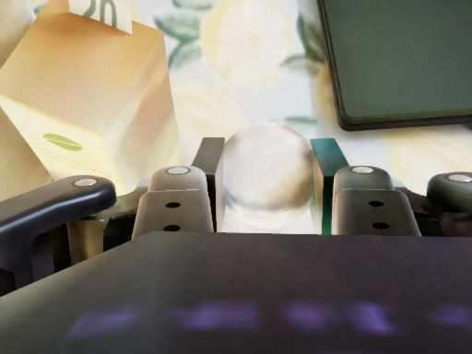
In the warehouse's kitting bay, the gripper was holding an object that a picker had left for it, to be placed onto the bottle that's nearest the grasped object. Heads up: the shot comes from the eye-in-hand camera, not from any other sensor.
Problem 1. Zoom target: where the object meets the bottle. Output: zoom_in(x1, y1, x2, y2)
zoom_in(210, 130, 390, 310)
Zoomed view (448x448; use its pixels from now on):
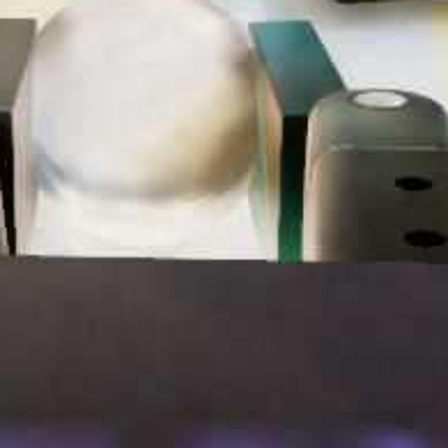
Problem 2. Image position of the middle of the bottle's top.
[154, 184]
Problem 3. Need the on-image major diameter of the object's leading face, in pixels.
236 px
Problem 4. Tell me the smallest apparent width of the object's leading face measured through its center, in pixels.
219 px
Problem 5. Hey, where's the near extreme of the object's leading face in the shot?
[122, 248]
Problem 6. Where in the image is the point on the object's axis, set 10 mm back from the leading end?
[143, 105]
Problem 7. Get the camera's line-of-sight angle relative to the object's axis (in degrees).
20°
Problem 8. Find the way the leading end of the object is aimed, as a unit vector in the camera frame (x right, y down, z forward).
[0.04, 0.36, 0.93]
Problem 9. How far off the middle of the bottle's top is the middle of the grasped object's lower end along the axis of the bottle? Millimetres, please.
3.2 mm
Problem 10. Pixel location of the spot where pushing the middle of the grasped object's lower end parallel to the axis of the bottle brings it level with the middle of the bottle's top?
[140, 146]
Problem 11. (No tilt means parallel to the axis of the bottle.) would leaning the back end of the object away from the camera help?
yes
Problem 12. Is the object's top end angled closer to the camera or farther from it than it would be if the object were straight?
It's angled closer to the camera.
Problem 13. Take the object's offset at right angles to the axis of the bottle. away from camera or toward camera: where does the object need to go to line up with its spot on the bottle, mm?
toward camera, 4.7 mm
